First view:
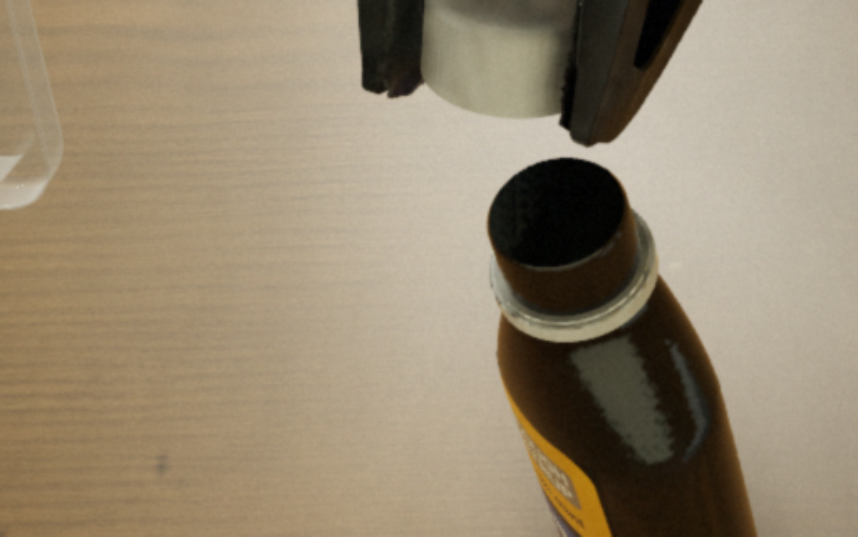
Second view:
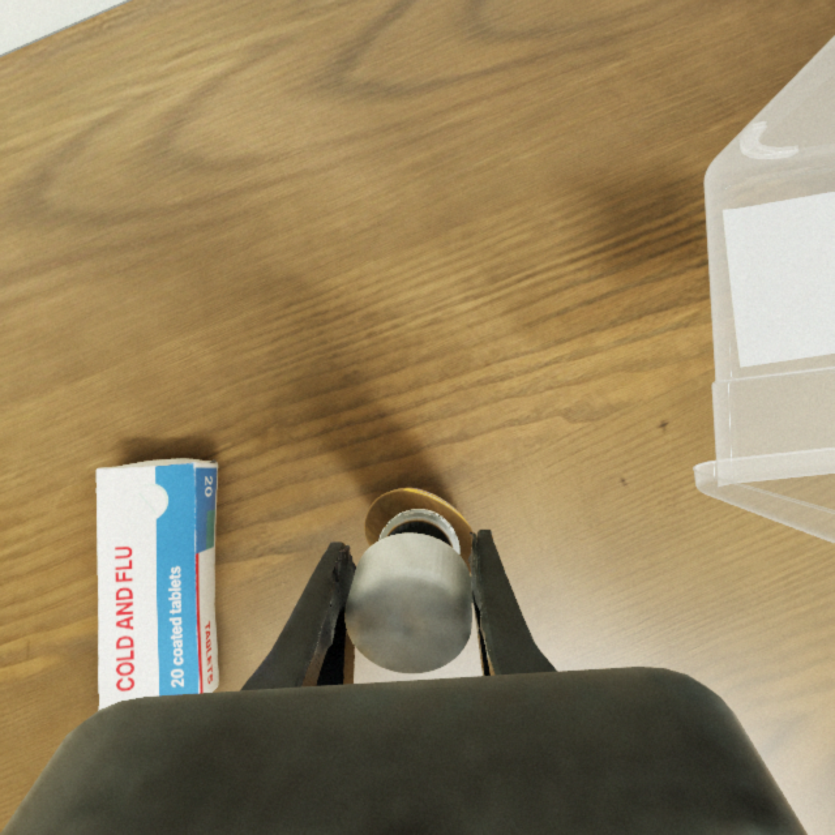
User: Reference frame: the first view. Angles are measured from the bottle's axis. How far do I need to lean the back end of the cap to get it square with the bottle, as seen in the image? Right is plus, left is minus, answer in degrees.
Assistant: -18°
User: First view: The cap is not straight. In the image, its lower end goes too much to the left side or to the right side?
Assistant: left
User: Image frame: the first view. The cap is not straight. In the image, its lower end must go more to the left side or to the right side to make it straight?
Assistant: right
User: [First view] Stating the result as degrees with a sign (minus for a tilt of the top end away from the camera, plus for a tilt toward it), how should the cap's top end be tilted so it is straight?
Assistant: +16°
